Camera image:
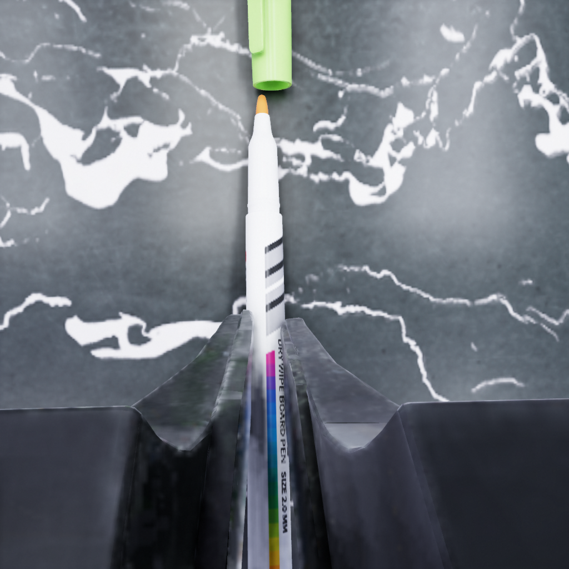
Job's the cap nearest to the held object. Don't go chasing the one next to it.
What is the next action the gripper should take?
Tilt the held object's rear end 16° further from the camera, pivoting on its leading end. Shift the held object 3.1 mm to the right and 3.1 mm nearer to the camera. Then slide it straight in.
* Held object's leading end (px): [261, 95]
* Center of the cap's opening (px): [272, 85]
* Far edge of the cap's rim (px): [272, 90]
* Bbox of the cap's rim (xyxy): [255, 80, 289, 90]
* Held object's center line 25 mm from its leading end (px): [263, 178]
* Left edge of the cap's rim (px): [255, 85]
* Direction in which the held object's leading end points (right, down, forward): [-0.02, -0.98, 0.20]
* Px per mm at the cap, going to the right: 3.6
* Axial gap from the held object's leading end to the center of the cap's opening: 1.8 mm
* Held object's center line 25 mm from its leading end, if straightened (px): [264, 184]
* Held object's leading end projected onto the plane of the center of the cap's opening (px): [261, 88]
